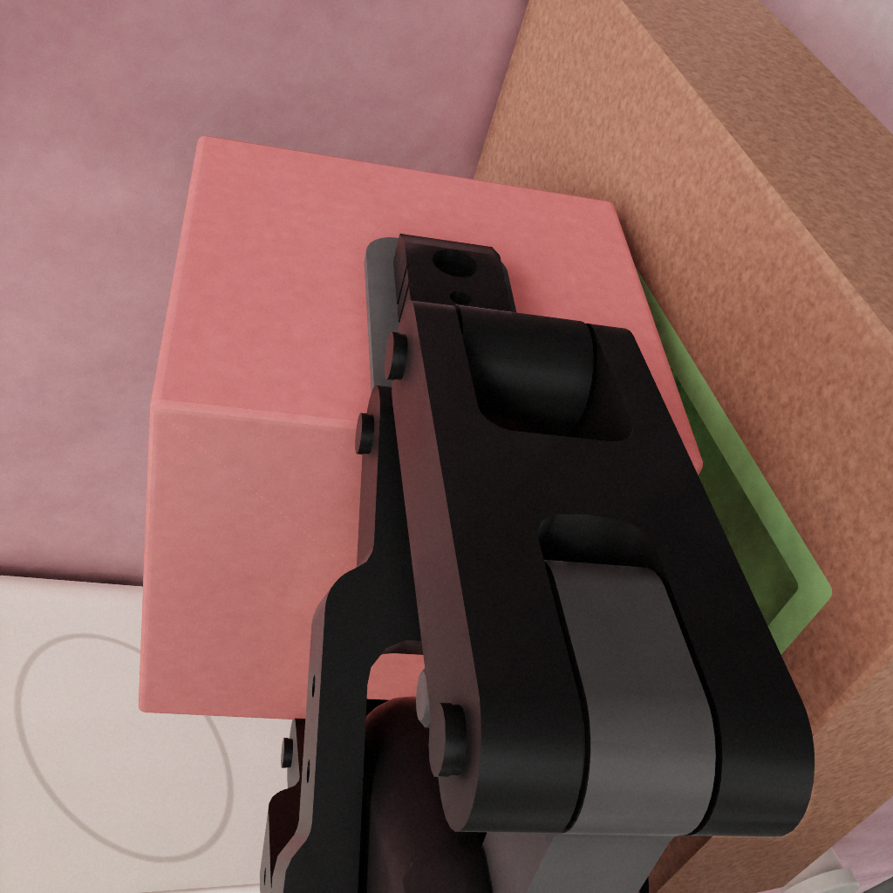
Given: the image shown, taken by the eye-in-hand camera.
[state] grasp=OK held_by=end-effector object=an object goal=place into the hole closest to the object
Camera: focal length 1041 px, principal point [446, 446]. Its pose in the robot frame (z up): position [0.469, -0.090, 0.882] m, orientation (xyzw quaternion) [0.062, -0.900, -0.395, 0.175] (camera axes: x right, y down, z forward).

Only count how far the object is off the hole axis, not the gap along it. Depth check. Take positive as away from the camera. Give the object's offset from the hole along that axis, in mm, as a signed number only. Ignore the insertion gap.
-5.3

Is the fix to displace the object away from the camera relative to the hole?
Yes

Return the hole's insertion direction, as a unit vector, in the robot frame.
[-1.00, 0.00, 0.00]

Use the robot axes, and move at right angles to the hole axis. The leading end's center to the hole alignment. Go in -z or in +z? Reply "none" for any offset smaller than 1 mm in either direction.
+z

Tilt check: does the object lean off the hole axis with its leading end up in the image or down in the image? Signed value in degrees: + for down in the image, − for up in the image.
8

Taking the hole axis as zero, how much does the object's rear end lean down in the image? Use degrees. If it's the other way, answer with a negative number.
-8

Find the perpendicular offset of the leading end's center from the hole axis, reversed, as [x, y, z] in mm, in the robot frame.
[0.0, 14.1, 9.6]

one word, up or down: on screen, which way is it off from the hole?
up

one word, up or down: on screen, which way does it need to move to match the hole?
down

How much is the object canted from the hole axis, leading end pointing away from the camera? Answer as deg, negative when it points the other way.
-8

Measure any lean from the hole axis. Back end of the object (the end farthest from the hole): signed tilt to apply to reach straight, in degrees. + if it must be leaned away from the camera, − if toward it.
-8°

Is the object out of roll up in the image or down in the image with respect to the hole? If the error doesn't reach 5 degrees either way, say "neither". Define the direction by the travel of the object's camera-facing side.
neither
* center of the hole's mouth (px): [622, 555]
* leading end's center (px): [583, 469]
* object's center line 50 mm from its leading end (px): [307, 440]
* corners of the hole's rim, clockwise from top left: [626, 291], [800, 586], [618, 808], [511, 535]
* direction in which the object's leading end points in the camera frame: [0.97, 0.10, 0.21]
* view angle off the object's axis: 70 degrees
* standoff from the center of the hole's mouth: 9.9 mm
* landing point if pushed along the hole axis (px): [630, 467]
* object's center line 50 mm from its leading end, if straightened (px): [313, 479]
